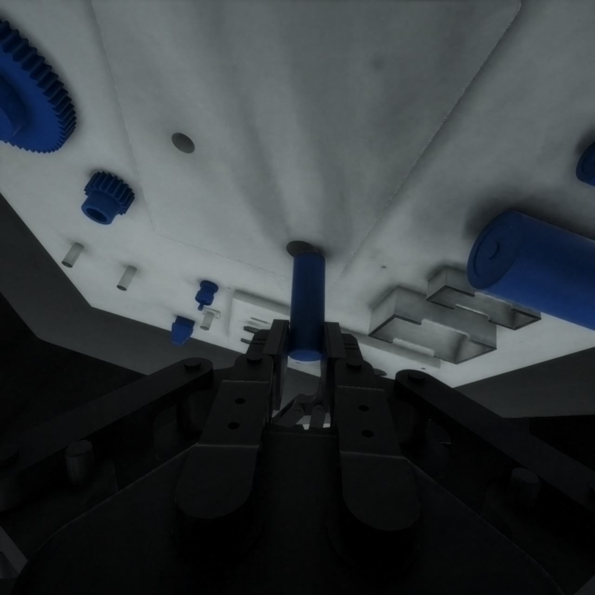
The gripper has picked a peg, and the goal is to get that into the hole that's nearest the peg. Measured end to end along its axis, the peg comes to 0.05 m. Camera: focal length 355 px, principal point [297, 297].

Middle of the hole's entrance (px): [302, 251]
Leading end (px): [309, 259]
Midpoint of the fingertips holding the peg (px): [304, 347]
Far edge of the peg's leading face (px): [306, 268]
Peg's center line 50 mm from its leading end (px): [305, 355]
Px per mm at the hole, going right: 2.0
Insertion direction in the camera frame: [0.24, -0.86, 0.45]
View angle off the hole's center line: 56.1°
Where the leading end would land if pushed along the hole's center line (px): [311, 253]
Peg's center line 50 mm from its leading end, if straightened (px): [283, 352]

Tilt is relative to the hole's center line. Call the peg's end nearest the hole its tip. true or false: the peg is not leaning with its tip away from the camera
false

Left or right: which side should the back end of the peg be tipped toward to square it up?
Left
